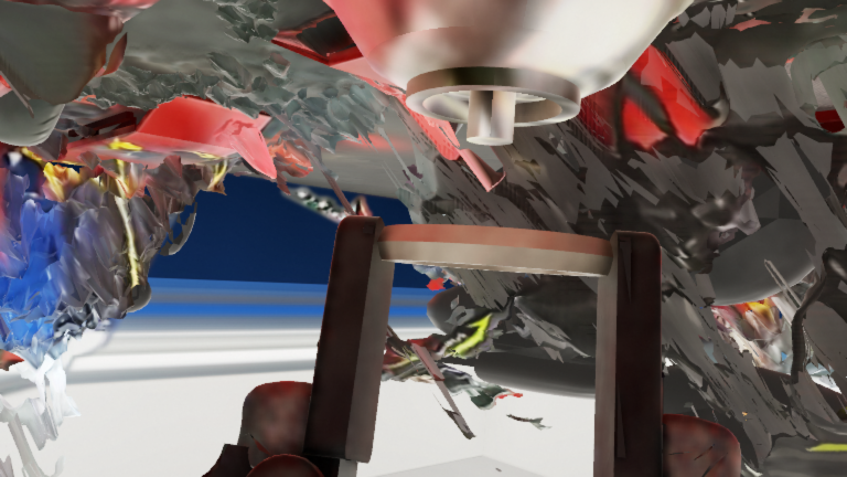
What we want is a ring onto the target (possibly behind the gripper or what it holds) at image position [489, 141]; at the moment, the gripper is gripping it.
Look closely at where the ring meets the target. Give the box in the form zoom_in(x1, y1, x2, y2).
zoom_in(340, 0, 720, 380)
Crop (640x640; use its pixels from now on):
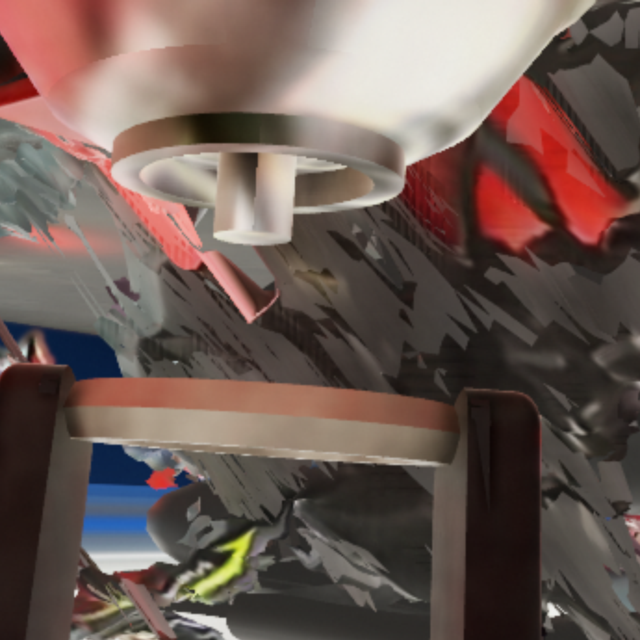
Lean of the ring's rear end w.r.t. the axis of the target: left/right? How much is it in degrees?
0°
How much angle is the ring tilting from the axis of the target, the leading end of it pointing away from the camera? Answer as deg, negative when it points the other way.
1
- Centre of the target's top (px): (252, 237)
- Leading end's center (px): (261, 397)
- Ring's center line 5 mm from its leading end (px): (258, 446)
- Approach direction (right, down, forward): [0.07, -1.00, 0.04]
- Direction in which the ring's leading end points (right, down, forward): [0.07, -1.00, 0.06]
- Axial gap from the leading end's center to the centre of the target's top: 16.4 mm
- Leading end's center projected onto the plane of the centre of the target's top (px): (271, 237)
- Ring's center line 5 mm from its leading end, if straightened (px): (258, 446)
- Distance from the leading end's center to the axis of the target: 2.1 mm
